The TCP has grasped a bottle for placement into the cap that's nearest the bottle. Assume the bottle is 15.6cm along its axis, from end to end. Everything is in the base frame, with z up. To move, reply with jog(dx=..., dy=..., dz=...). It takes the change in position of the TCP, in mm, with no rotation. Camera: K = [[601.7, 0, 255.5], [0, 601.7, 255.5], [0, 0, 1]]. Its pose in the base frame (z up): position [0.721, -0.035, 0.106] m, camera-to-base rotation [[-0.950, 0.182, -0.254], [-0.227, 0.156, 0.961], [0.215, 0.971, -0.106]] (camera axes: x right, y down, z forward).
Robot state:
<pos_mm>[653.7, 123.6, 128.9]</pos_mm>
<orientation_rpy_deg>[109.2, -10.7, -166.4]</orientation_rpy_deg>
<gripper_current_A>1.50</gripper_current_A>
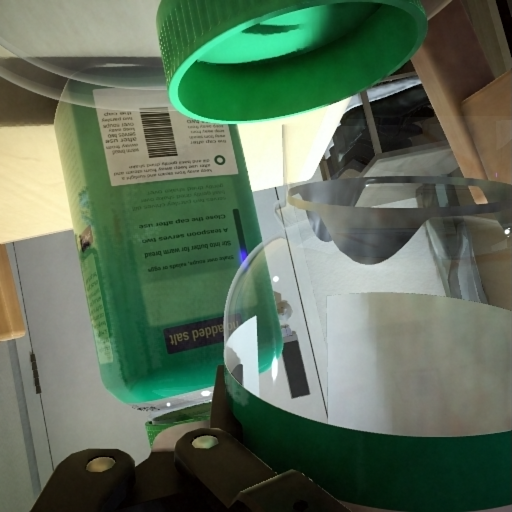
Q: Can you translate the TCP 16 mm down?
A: jog(dx=0.0, dy=0.0, dz=-16.0)
